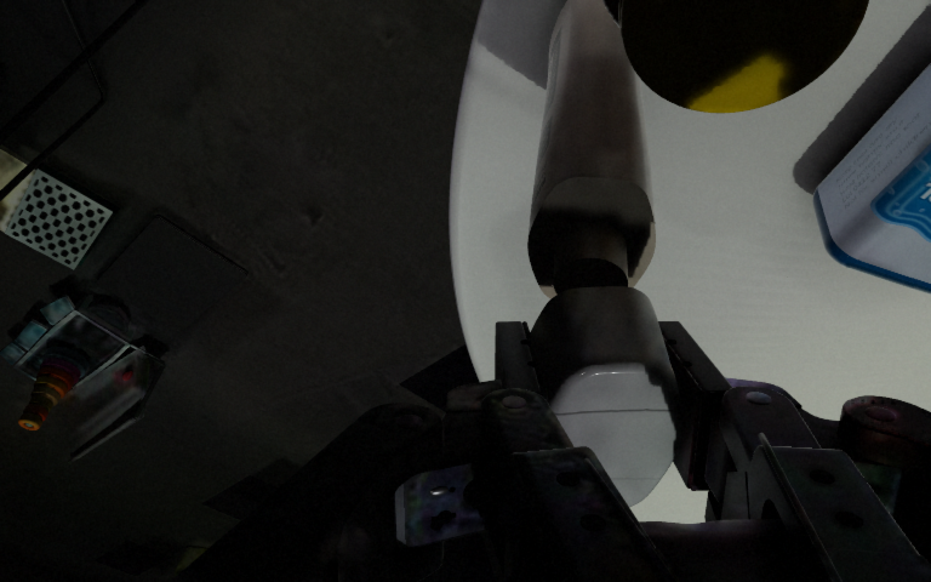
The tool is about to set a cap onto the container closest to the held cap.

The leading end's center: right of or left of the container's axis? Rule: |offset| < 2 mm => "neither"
neither

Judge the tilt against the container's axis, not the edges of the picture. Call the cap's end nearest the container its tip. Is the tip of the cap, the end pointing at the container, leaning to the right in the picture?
No

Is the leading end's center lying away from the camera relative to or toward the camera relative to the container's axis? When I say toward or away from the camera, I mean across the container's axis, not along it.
Away

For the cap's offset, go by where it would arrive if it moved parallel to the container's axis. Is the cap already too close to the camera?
No

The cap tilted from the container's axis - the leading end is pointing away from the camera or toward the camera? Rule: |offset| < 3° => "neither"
Away

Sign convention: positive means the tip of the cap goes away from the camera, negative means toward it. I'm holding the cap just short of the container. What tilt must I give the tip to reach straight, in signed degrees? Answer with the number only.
-9

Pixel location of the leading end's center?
(590, 365)

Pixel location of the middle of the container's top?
(591, 284)

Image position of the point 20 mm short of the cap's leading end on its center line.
(607, 434)

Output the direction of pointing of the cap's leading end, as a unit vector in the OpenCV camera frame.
[-0.03, -0.62, 0.78]

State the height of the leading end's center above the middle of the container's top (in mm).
22.5 mm

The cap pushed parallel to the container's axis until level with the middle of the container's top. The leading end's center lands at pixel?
(591, 291)
